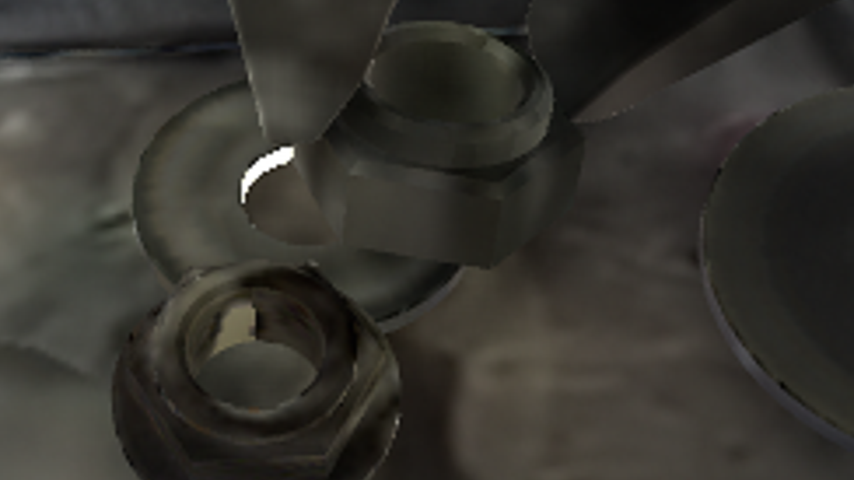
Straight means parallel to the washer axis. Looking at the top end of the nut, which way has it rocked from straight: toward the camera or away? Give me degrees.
Away from the camera, 12°

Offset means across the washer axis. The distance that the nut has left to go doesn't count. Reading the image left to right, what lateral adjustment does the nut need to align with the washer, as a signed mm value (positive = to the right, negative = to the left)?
-10.0 mm

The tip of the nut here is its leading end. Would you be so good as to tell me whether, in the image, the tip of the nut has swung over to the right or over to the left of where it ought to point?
It has swung 2° over to the left.

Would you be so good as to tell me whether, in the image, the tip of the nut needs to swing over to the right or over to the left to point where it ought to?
It needs to swing 2° over to the right.

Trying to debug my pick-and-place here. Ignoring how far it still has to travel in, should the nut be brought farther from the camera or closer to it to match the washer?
Farther

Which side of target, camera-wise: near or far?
Near.
